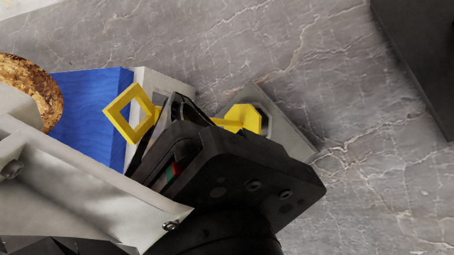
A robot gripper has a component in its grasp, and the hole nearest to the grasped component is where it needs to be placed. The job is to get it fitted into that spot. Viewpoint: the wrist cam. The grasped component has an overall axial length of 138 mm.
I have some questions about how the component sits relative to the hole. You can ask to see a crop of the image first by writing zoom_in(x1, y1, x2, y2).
zoom_in(110, 30, 320, 240)
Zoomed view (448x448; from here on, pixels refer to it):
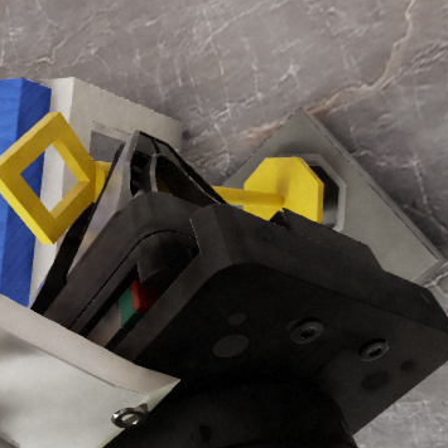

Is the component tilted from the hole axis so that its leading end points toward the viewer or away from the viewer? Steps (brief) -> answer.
If it were straight, the component would be seen about 24° from end-on
It's seen about 32° from end-on
Its tail end leans 32 - 24 = 8° away from the viewer, so its leading end points toward the viewer
Final answer: Toward

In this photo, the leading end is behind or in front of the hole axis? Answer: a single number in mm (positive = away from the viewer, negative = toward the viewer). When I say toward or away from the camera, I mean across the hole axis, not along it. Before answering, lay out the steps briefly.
Leading end at [284, 201], hole at [295, 204]
Gap along the axis ≈ 4.9 mm
Pushed straight in, it lands at [289, 202]
Its miss has a component of 6.4 px away from the viewer
Scale that way ≈ 2.06 px/mm
Offset = 6.4 / 2.06 = 3.1 mm
Final answer: 3.1

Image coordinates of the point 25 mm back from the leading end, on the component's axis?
[252, 198]

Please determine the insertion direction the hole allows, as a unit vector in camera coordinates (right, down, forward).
[0.45, 0.10, 0.89]

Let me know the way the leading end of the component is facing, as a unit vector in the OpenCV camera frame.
[0.57, 0.04, 0.82]

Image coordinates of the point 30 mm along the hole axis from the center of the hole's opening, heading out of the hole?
[266, 196]

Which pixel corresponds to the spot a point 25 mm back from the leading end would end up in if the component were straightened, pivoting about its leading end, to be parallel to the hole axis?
[260, 194]
